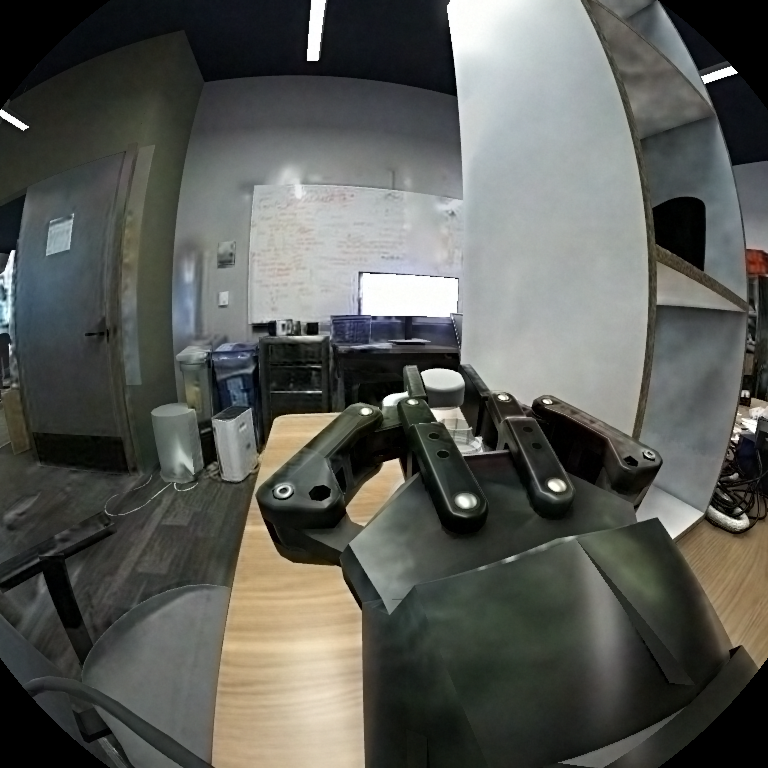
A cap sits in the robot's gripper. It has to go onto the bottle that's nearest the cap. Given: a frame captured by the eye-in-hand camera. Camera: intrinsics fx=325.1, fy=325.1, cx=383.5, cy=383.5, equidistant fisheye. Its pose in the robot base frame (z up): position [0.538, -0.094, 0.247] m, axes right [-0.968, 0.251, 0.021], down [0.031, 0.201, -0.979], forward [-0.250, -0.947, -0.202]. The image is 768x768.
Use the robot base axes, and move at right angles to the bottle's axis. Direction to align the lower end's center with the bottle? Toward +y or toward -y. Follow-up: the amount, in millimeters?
16.4 mm +y
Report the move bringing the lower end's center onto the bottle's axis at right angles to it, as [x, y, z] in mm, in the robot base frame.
[-1.7, 16.4, 0.0]
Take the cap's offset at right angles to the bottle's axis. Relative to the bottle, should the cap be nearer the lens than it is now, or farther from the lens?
Nearer
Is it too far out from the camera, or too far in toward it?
Too far out from the camera, 13.9 mm.
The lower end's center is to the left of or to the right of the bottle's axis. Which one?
left
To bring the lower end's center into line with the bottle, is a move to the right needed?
yes
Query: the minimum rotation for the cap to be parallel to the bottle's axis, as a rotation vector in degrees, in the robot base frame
[14, -6, 0]
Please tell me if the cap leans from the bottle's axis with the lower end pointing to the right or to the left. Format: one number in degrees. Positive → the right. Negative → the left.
-1
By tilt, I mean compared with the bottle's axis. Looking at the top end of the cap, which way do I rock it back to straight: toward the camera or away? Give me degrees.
Away from the camera, 15°
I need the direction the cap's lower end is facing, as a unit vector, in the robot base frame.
[-0.11, -0.24, -0.96]
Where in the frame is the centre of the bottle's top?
[455, 423]
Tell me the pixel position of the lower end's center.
[439, 397]
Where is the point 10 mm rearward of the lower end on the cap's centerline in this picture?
[440, 380]
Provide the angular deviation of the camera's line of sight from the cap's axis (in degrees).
61
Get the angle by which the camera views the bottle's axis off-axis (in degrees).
72
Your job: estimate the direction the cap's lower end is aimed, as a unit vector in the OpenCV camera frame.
[0.03, 0.89, 0.45]
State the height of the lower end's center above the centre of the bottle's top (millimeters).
8.9
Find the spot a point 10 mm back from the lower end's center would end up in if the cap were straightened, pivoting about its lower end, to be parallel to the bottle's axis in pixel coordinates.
[440, 378]
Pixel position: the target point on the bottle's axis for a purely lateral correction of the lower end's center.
[457, 405]
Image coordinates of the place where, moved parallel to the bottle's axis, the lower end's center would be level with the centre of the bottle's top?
[438, 414]
